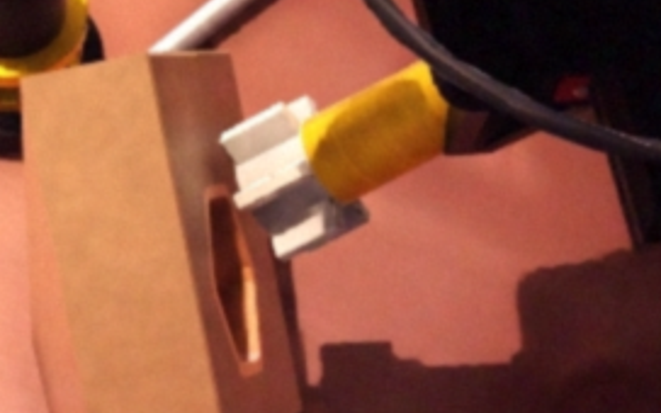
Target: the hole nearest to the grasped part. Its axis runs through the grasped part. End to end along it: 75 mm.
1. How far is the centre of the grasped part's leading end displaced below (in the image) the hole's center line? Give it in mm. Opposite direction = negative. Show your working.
Leading end at (260, 196), hole at (234, 279)
Gap along the axis ≈ 7.6 mm
Pushed straight in, it lands at (227, 202)
Its miss has a component of 76.8 px toward the top of the picture
Scale that way ≈ 4.59 px/mm
Offset = 76.8 / 4.59 = 16.7 mm
Answer: -16.7

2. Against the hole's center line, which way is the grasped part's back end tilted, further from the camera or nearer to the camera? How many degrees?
12° nearer

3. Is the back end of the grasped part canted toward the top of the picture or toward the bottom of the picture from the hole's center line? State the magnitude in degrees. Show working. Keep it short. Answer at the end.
Leading end at (260, 196)
30 mm back along its center line: (375, 136)
If it were straight, that would be at (394, 169)
The difference has a component of 35.7 px toward the top of the picture
At about 4.63 px/mm, that's 35.7 / 4.63 = 7.7 mm
Its back end leans asin(7.7 / 30) = 15° that way, so its leading end points toward the bottom of the picture
Answer: 15° up

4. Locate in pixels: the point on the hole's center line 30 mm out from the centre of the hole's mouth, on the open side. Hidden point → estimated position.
(368, 253)

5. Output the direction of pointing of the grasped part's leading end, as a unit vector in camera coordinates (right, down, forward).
[-0.79, 0.44, 0.42]
